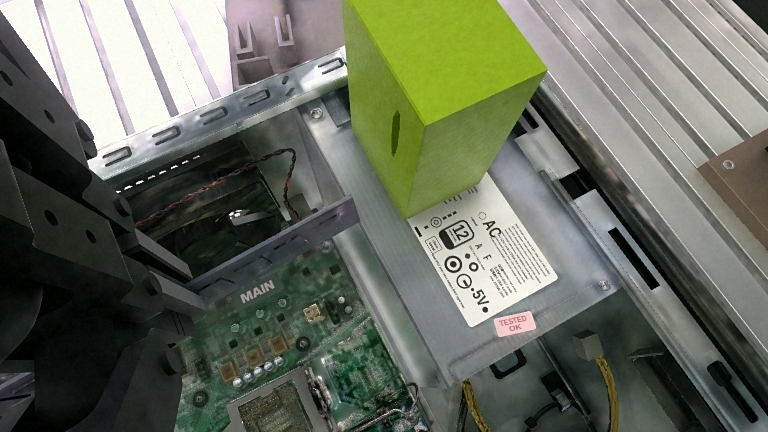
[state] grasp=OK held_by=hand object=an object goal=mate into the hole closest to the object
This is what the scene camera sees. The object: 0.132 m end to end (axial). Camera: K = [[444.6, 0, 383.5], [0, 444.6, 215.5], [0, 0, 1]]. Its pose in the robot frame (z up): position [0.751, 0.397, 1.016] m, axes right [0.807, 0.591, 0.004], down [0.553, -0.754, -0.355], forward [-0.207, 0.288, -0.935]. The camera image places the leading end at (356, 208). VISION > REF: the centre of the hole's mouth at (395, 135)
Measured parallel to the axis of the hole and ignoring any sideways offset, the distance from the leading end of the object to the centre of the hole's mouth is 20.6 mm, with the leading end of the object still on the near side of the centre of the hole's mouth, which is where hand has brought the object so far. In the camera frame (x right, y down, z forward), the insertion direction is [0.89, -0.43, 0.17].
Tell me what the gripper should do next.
Tilt the object's back end 3 deg toward the top of the picture and 4 deg to the near side, pivoting on its leading end. Move the object 16.2 mm toward the top of the picture and 7.3 mm to the near side. Then push it straight in.

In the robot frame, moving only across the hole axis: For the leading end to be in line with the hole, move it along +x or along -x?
-x

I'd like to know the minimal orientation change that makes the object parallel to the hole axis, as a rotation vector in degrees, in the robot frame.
[-4, 2, -1]

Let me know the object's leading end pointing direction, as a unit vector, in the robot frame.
[0.42, 0.91, 0.08]
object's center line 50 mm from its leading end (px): (219, 283)
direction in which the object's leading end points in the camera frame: [0.87, -0.48, 0.10]
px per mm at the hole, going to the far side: 0.8
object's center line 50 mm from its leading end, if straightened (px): (213, 277)
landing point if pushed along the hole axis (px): (410, 182)
